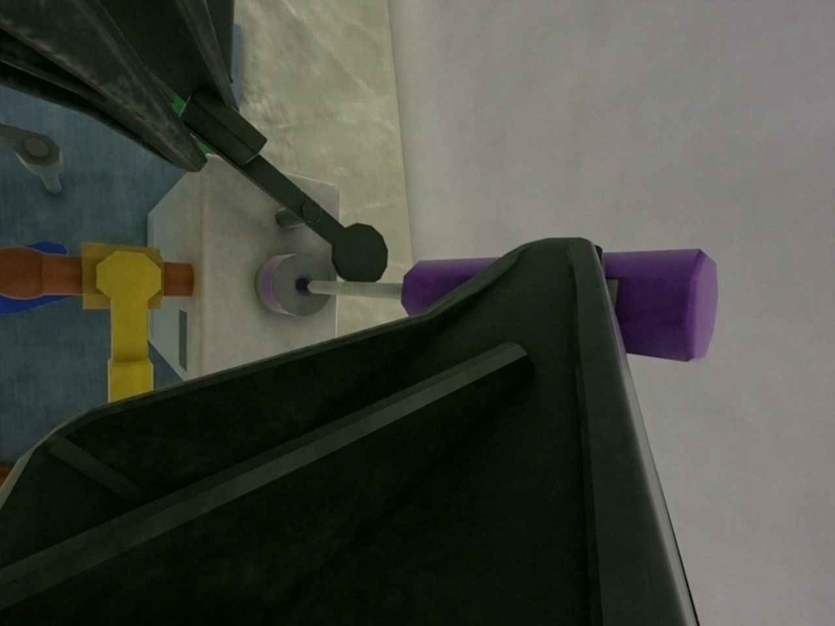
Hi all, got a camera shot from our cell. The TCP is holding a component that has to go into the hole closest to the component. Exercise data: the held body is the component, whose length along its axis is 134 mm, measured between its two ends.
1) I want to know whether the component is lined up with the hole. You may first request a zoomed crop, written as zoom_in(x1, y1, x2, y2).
zoom_in(260, 240, 360, 340)
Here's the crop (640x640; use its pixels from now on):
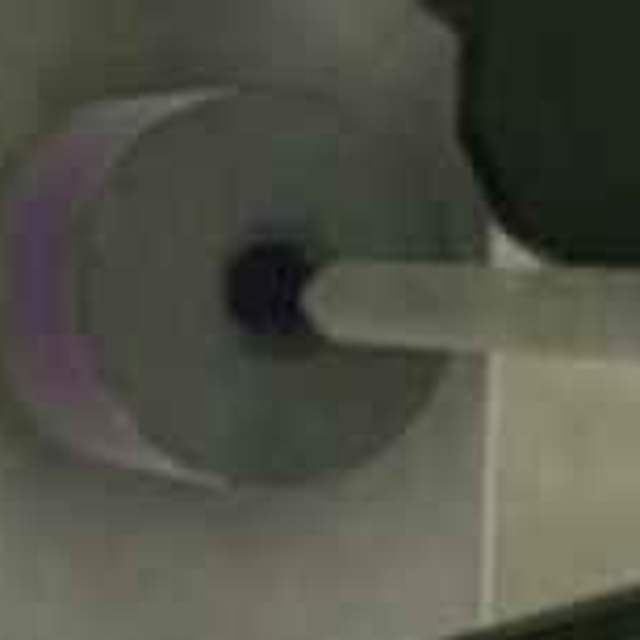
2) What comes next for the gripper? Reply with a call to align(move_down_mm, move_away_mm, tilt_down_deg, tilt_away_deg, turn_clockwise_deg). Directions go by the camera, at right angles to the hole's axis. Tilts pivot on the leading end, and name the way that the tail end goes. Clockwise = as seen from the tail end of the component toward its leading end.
align(-0.5, 2.2, 0, -1, 0)
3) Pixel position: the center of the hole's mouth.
[281, 290]
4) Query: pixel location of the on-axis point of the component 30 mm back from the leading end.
[560, 312]
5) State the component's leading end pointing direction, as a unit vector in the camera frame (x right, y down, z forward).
[-0.67, -0.08, 0.74]
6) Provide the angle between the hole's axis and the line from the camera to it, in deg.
24 degrees
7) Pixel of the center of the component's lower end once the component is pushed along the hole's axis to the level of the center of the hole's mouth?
[250, 296]
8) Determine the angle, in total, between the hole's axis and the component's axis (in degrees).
1 degree
